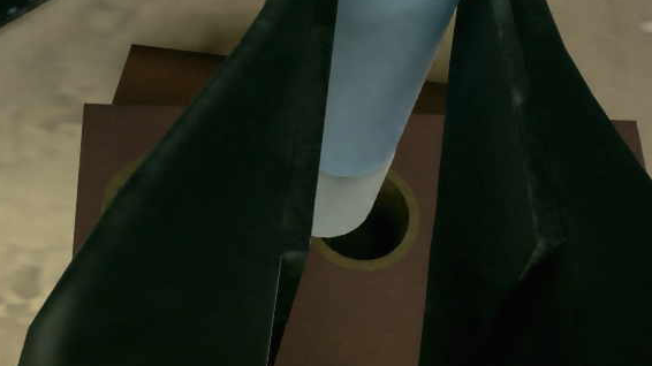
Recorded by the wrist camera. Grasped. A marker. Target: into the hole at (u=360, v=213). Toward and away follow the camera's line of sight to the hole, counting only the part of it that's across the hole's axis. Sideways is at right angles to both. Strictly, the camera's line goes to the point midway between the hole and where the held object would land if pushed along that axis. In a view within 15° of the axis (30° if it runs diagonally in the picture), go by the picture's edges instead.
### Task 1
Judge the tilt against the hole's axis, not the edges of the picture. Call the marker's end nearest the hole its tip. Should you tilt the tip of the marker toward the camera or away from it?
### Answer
away

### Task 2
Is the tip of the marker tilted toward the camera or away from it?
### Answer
toward

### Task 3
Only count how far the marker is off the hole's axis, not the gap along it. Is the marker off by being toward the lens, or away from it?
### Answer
Toward the lens, 14.7 mm.

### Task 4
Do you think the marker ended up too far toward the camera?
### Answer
Yes

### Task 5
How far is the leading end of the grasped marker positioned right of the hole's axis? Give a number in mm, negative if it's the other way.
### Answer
-9.4

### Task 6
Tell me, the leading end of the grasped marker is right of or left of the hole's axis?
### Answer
left

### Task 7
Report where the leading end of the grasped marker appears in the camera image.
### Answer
x=321, y=194

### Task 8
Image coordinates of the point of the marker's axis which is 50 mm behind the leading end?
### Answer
x=369, y=47

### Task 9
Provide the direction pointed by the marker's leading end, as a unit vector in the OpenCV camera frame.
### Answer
[-0.12, 0.51, 0.85]

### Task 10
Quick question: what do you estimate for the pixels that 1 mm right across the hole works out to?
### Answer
4.3

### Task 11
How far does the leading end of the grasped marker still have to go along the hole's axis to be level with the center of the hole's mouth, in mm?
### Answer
33.0 mm

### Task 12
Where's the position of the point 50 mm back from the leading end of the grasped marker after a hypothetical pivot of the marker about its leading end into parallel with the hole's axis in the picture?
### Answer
x=367, y=68

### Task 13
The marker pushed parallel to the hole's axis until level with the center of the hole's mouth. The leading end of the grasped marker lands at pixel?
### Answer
x=300, y=250

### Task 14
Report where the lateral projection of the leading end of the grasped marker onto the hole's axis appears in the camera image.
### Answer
x=389, y=153

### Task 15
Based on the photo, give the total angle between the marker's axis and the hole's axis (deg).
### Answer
5°
